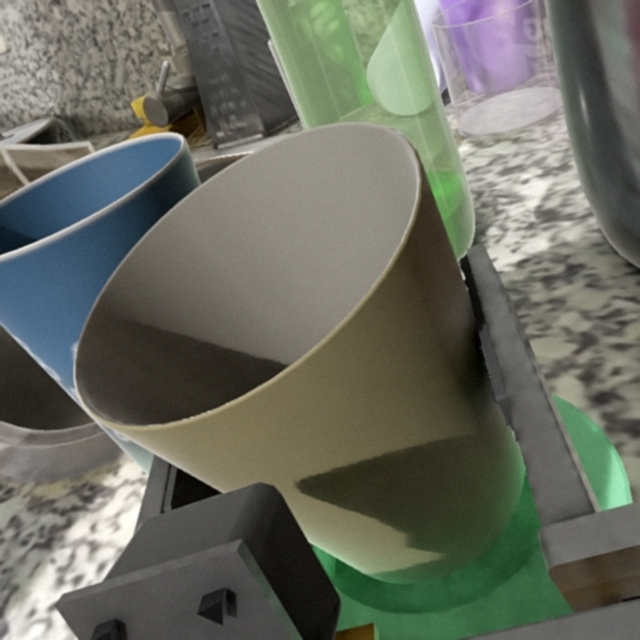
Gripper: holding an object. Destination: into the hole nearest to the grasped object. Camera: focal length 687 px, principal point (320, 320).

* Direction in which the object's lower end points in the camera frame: [0.50, 0.64, 0.59]
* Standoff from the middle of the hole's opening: 7.4 mm
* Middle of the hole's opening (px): (425, 500)
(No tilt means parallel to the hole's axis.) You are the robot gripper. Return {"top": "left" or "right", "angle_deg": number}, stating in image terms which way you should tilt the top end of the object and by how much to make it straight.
{"top": "right", "angle_deg": 11}
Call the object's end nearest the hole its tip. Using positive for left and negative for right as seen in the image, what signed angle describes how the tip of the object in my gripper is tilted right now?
-11°
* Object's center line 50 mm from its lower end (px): (336, 378)
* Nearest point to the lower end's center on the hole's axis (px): (418, 483)
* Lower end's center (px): (422, 482)
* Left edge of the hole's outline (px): (312, 545)
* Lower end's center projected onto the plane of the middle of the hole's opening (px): (429, 499)
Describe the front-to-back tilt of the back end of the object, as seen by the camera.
Leaning toward the camera
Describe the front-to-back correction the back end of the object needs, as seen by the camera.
Leaning away from the camera
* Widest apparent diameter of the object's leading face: 210 px
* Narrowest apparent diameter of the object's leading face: 170 px
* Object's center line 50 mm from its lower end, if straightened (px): (366, 345)
